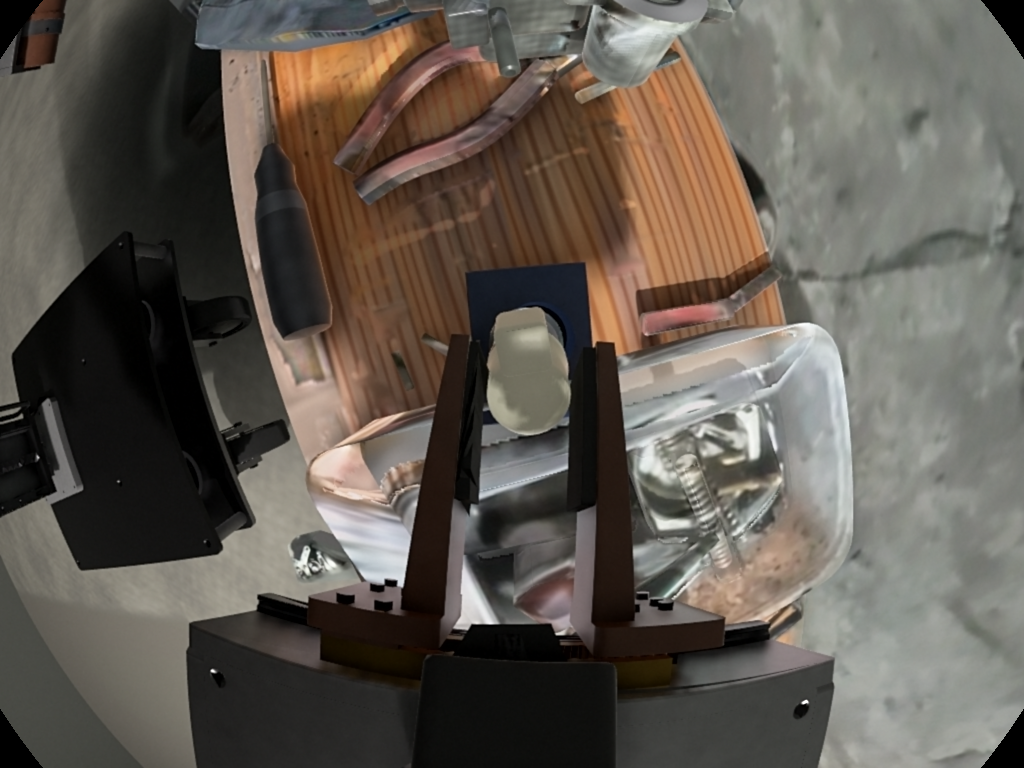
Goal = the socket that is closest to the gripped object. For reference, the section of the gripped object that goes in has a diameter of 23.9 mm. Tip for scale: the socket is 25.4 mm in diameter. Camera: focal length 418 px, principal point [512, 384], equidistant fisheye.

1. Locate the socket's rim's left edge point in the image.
[500, 339]

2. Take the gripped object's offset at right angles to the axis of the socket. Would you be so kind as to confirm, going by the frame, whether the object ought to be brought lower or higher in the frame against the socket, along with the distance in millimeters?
Higher, 1.1 mm

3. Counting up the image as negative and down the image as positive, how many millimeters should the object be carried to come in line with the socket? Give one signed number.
-1.1 mm

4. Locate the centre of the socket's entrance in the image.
[537, 339]

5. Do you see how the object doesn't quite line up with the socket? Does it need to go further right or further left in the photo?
It needs to go further right.

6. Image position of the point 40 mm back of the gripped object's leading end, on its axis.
[529, 403]

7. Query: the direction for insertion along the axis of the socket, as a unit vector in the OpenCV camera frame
[0.01, -0.14, 0.99]

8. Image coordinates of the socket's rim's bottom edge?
[537, 376]

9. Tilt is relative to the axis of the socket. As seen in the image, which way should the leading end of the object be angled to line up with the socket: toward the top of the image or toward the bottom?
bottom

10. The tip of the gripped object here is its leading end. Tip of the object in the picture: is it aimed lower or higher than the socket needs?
higher

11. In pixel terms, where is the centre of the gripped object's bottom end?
[526, 343]

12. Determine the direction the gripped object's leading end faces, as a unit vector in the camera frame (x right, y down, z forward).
[0.01, -0.45, 0.89]

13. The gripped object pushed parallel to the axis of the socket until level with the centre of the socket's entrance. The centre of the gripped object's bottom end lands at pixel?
[525, 342]

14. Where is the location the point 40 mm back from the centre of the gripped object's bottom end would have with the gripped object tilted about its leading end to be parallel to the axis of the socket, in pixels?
[530, 350]
